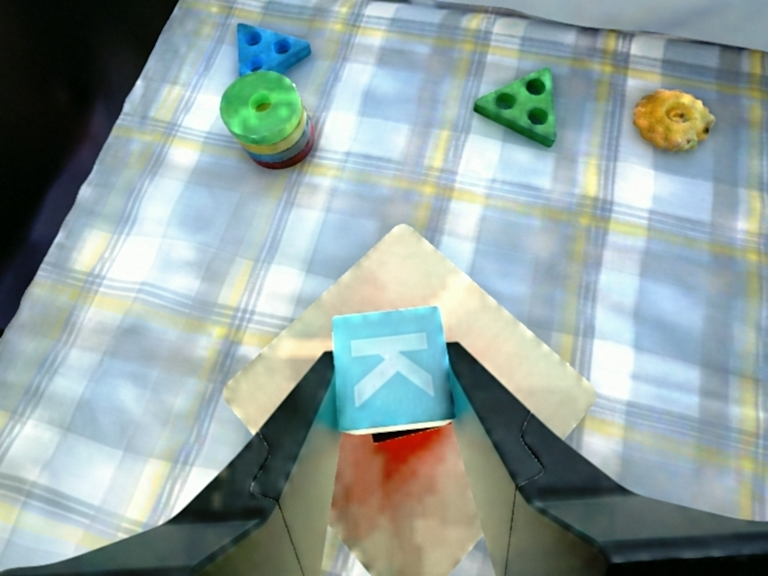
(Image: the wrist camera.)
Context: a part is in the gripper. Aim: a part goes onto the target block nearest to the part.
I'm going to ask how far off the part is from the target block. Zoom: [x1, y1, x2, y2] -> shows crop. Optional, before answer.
[250, 220, 520, 490]
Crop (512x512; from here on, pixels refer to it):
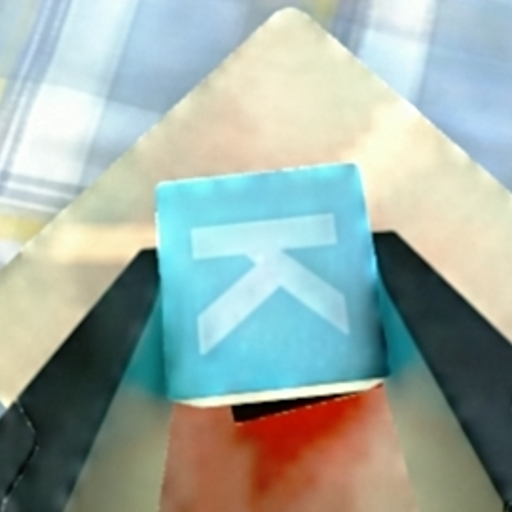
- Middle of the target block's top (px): (297, 317)
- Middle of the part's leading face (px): (274, 307)
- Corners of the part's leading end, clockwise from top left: (183, 232), (347, 214), (373, 388), (195, 407)
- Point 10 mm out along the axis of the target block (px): (297, 312)
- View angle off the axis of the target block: 4°
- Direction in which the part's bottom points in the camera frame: [0.05, 0.35, 0.93]
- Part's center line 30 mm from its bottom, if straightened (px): (270, 288)
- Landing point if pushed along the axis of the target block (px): (275, 309)
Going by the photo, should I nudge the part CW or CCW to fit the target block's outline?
Nudge it 8° CCW.
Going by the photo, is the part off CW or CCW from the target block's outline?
It's off 8° CW.
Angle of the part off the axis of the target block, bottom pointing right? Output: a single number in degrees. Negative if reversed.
1
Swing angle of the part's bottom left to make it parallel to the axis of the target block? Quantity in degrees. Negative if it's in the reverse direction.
1
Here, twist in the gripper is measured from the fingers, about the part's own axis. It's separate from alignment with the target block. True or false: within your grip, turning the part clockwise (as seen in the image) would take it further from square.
False
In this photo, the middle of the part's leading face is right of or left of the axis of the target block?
Left
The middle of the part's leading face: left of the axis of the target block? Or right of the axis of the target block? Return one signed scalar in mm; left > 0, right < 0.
3.8
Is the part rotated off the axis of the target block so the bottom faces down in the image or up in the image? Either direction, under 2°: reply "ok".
Down
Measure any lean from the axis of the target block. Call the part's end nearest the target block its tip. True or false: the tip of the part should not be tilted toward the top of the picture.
False
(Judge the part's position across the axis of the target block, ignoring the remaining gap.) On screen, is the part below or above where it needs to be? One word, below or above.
above
